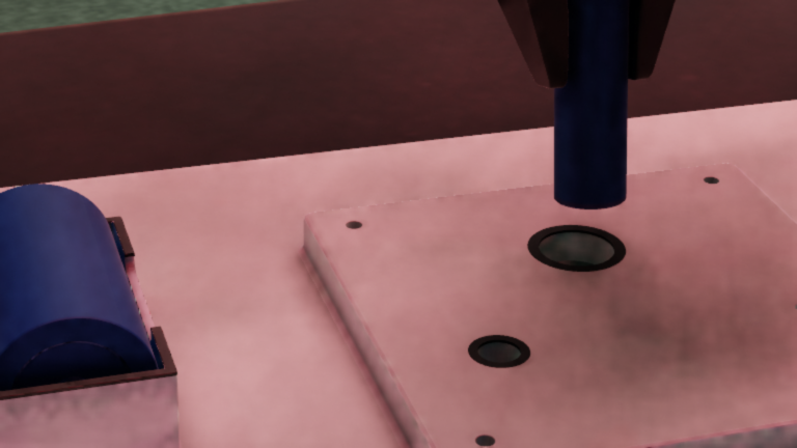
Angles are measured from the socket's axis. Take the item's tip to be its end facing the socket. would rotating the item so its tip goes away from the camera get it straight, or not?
yes

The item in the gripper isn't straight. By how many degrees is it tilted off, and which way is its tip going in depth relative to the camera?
9.0°, tip toward the camera

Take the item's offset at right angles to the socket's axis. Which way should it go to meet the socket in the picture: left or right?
Left

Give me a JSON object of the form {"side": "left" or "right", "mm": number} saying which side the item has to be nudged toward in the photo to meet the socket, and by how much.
{"side": "left", "mm": 2.2}

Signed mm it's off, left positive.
-2.2 mm

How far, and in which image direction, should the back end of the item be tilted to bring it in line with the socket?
3.8° to the right

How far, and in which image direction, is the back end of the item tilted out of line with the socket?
3.8° to the left

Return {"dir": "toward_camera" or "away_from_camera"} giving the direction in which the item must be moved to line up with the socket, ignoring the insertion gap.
{"dir": "toward_camera"}

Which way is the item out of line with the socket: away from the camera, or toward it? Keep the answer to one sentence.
It is out of line away from the camera.

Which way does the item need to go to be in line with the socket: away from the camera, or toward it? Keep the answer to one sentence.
It needs to go toward the camera.
